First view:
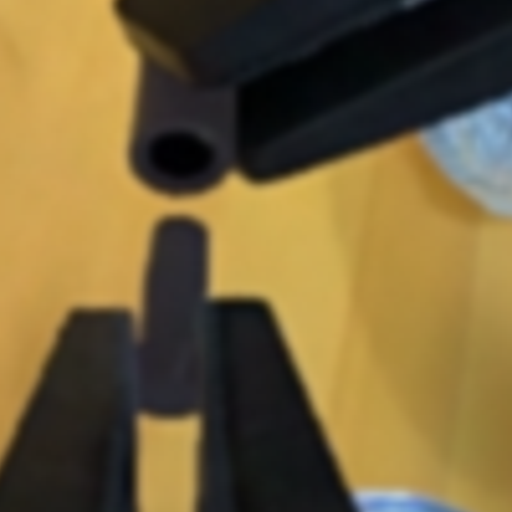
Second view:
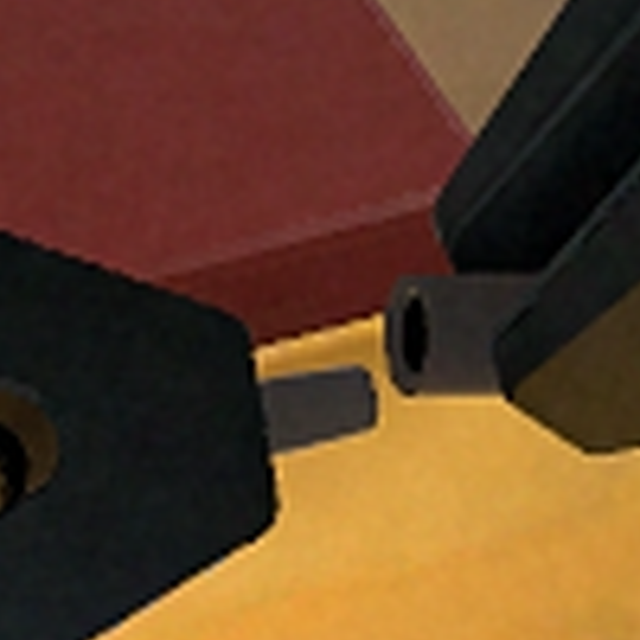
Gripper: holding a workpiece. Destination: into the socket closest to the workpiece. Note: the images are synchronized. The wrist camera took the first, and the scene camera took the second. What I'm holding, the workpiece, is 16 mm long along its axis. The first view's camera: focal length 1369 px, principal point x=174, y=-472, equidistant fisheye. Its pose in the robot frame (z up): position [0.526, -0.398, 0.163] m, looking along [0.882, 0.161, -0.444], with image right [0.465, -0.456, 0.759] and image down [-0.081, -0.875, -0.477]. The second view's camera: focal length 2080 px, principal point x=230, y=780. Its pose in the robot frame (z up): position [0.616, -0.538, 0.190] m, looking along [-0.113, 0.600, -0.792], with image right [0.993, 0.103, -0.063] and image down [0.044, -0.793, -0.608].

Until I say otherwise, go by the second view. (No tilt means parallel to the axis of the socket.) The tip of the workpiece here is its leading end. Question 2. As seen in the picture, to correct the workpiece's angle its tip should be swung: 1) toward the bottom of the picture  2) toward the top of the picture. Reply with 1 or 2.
1
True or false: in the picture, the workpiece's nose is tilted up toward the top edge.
True
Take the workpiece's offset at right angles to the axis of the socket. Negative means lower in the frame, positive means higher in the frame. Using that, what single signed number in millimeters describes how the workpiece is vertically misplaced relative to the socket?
-4.1 mm
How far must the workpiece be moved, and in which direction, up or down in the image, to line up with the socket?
4.1 mm up
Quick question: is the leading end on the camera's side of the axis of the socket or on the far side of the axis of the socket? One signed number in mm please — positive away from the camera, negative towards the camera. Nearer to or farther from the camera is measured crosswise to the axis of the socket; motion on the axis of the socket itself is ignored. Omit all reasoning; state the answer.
-1.4
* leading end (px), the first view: x=180, y=230
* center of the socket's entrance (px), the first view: x=179, y=160
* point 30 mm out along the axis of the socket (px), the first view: x=153, y=454
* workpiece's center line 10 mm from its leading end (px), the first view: x=171, y=333
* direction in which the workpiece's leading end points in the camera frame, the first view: [0.07, -0.41, 0.91]
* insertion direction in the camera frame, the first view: [0.06, -0.25, 0.97]
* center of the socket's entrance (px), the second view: x=407, y=335
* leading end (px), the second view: x=364, y=397
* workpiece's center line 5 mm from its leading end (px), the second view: x=298, y=411
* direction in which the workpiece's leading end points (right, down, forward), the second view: [0.92, -0.24, 0.31]
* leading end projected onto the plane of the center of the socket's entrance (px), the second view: x=416, y=396
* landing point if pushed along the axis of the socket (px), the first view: x=183, y=199
